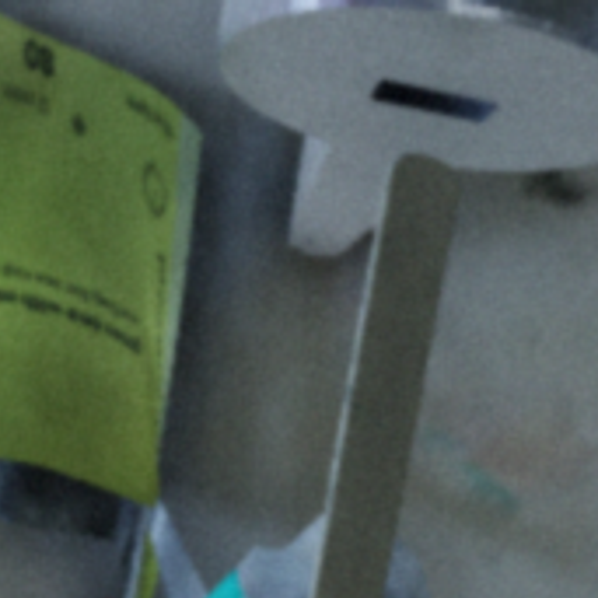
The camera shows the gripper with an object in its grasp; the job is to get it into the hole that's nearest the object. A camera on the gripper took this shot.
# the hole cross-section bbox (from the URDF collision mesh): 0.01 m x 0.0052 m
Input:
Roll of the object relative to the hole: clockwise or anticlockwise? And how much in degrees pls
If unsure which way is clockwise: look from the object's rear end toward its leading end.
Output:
Clockwise, 8°
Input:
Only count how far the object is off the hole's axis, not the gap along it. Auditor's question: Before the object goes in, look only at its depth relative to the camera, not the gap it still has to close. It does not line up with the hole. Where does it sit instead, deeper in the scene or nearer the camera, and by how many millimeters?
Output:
Nearer the camera, 5.1 mm
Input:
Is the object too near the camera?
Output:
Yes
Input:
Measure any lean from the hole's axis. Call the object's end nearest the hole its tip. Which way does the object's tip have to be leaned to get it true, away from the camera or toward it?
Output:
Toward
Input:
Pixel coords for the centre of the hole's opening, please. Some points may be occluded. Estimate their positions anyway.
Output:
(434, 101)
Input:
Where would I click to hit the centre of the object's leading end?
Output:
(427, 159)
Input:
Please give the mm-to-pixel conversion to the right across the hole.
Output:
12.2
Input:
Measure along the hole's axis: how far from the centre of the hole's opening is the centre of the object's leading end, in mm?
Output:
5.6 mm
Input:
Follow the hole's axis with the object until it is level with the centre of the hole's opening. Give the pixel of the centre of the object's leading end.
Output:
(442, 80)
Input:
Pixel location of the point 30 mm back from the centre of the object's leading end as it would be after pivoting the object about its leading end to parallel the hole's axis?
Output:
(352, 543)
